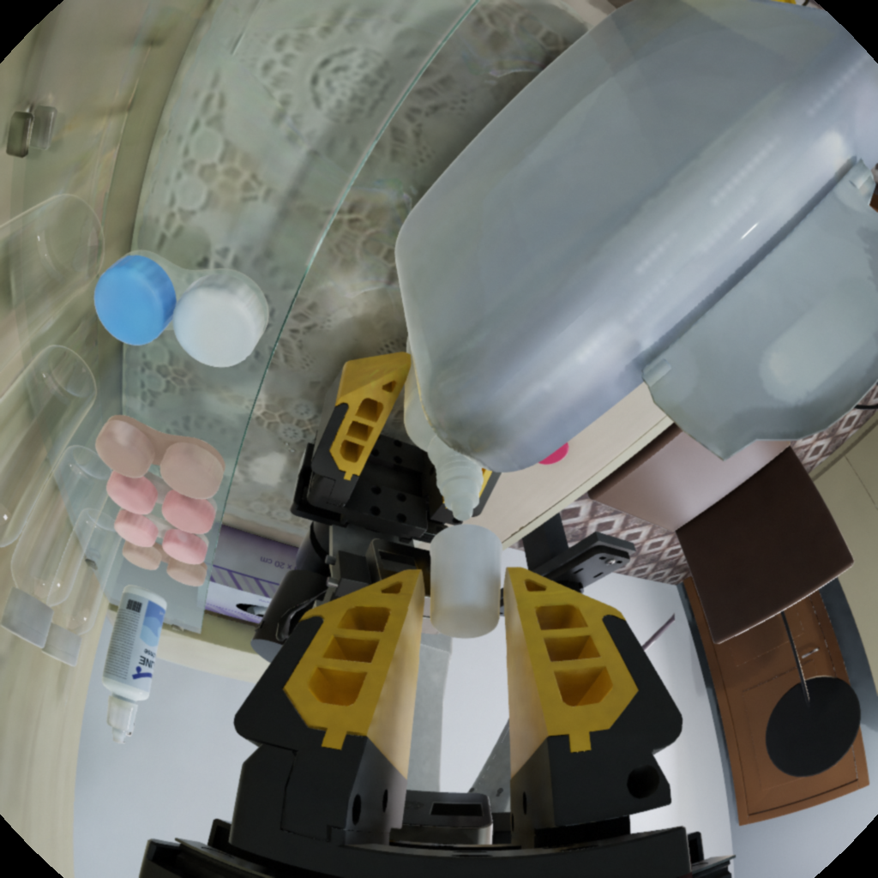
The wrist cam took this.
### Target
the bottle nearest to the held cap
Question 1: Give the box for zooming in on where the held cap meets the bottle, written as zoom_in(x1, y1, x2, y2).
zoom_in(400, 480, 590, 670)
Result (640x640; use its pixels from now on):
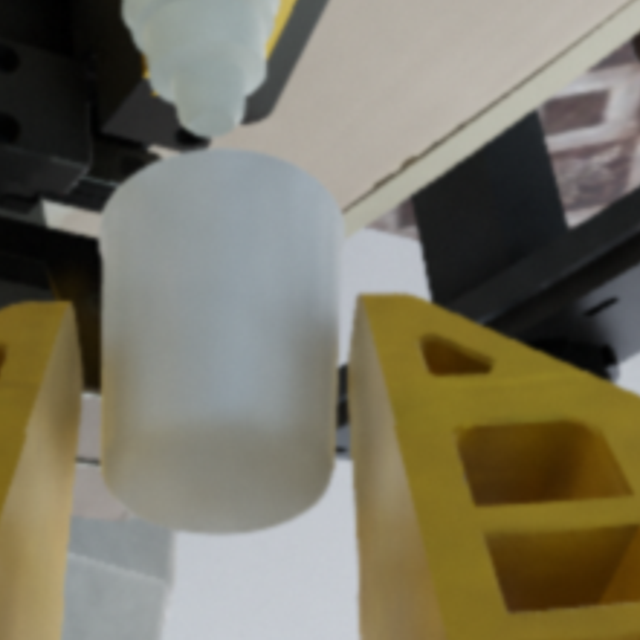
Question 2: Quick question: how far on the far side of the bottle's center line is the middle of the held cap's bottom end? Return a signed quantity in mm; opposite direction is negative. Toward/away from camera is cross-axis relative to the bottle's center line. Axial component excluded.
1
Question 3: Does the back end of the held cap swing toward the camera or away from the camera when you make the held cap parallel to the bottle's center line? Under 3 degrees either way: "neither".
away
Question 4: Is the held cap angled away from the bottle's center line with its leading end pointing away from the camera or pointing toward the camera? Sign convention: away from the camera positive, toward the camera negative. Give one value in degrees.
16
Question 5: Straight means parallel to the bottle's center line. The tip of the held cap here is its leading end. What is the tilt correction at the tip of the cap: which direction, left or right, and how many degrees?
Left, 5°
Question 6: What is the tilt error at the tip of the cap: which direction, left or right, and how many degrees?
Right, 5°
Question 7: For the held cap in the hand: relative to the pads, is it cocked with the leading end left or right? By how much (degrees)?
0 degrees
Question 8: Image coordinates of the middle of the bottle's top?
(212, 125)
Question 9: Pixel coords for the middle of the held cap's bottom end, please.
(222, 233)
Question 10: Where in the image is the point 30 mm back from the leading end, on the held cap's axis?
(217, 482)
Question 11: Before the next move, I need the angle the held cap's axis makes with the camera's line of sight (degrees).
47 degrees
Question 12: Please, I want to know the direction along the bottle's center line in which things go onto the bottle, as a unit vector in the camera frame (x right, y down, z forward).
[-0.05, -0.73, 0.69]
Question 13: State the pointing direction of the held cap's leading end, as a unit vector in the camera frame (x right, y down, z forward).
[0.06, -0.52, 0.85]
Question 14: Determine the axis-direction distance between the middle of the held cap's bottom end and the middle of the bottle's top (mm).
13 mm
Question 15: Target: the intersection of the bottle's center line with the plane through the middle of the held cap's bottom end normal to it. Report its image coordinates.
(223, 230)
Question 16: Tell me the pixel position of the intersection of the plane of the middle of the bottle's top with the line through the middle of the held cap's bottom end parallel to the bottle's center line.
(211, 128)
